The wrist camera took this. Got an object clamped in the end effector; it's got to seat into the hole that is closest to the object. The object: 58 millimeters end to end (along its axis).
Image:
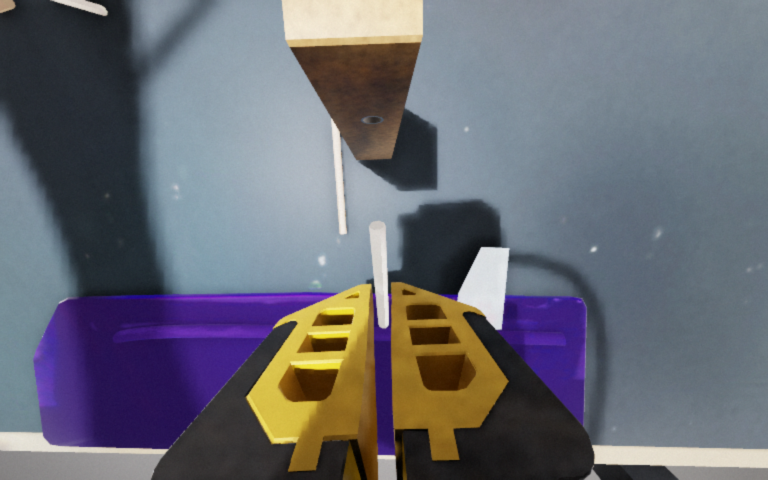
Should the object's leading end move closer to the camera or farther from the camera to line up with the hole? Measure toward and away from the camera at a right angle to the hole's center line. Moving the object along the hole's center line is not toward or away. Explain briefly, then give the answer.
Leading end at [377, 225], hole at [372, 120]
Gap along the axis ≈ 31.0 mm
Pushed straight in, it lands at [372, 113]
Its miss has a component of 6.4 px closer to the camera
Scale that way ≈ 1.22 px/mm
Offset = 6.4 / 1.22 = 5.2 mm
Answer: farther
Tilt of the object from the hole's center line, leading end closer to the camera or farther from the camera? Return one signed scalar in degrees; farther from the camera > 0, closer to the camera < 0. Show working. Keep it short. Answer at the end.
If it were straight, the object would be seen about 96° from end-on
It's seen about 128° from end-on
Its tail end leans 128 - 96 = 32° farther from the camera, so its leading end points closer to the camera
Answer: -32
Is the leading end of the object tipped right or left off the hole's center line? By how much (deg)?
left, 1°
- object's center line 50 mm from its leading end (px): [383, 314]
